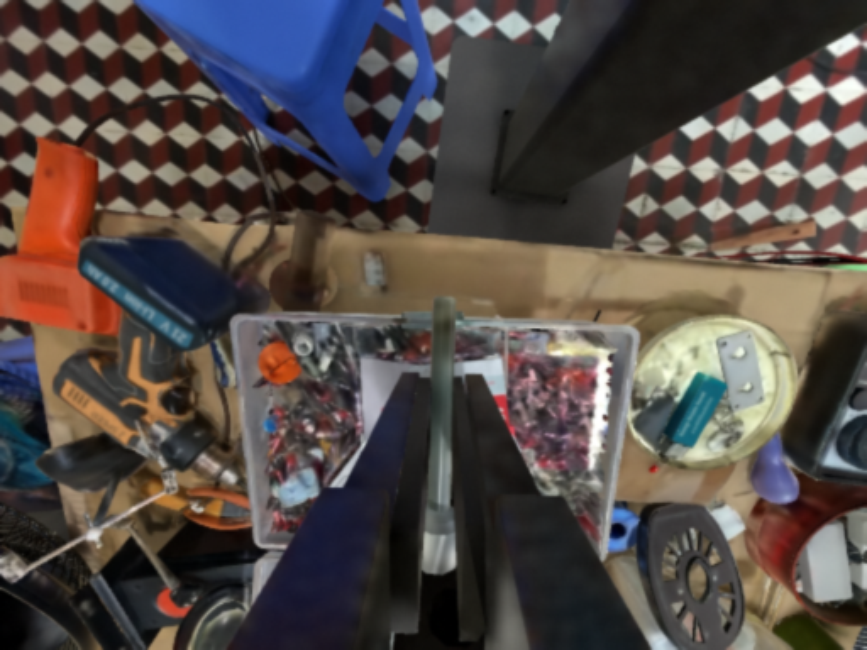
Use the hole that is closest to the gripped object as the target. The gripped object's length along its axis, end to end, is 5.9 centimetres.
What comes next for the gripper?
Tilt the gripped object's rear end 8° closer to the camera, pivoting on its leading end. Shift the gripped object 5.5 mm right and 4.7 mm farther from the camera. Then guide it straight in.
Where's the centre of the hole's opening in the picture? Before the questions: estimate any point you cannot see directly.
(455, 615)
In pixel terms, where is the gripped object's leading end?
(435, 561)
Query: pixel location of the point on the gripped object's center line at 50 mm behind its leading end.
(447, 338)
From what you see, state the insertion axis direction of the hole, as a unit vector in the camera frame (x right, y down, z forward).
[-0.05, 0.98, 0.20]
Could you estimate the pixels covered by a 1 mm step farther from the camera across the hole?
4.4
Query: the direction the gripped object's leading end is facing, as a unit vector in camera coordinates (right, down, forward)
[-0.05, 1.00, 0.05]
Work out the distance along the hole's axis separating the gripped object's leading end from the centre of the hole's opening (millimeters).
20.5 mm
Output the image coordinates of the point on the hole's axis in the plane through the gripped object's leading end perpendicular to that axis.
(460, 545)
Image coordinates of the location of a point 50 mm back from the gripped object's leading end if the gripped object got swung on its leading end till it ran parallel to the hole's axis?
(447, 344)
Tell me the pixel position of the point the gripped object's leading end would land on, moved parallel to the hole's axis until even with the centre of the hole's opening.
(431, 633)
